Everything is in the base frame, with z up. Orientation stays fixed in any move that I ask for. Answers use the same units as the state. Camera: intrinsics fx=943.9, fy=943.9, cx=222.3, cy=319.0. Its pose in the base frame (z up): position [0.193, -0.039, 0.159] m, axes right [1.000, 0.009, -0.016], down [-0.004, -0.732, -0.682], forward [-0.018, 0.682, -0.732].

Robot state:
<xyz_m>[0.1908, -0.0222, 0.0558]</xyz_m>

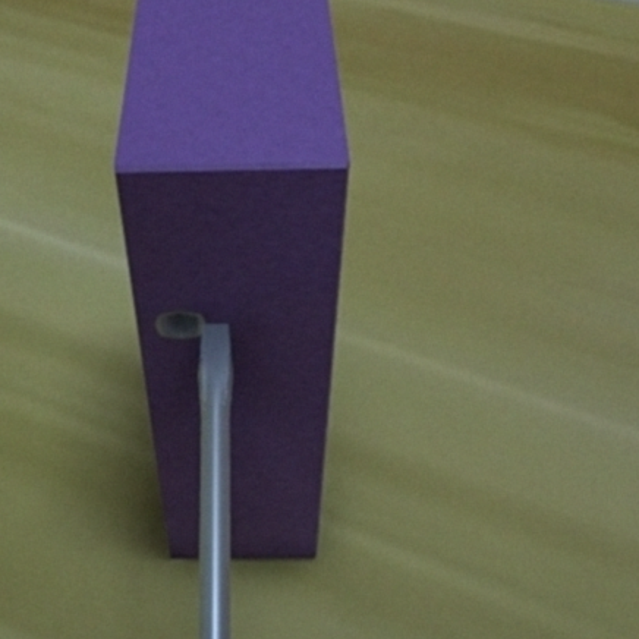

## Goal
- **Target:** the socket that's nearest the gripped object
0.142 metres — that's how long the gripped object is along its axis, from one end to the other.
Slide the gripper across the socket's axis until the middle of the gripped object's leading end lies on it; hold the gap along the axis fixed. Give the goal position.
[0.1860, -0.0222, 0.0533]
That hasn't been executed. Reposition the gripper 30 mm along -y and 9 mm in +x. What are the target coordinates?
[0.1998, -0.0522, 0.0558]
